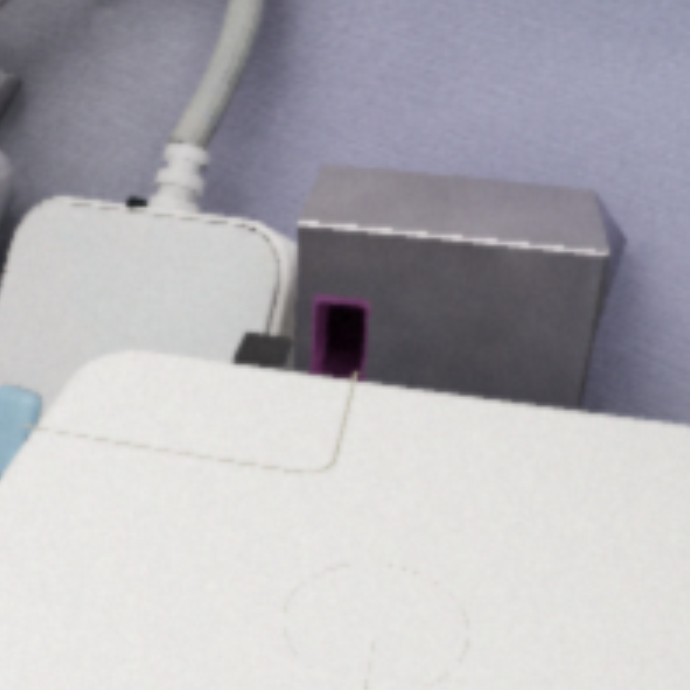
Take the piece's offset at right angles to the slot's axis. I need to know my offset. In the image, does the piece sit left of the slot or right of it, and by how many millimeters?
Left of it, 8.1 mm
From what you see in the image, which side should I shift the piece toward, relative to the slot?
The right
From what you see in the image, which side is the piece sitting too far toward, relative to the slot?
The left
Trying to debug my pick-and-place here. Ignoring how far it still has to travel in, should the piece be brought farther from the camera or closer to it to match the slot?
Farther
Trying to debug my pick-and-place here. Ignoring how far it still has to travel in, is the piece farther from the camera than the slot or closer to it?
Closer
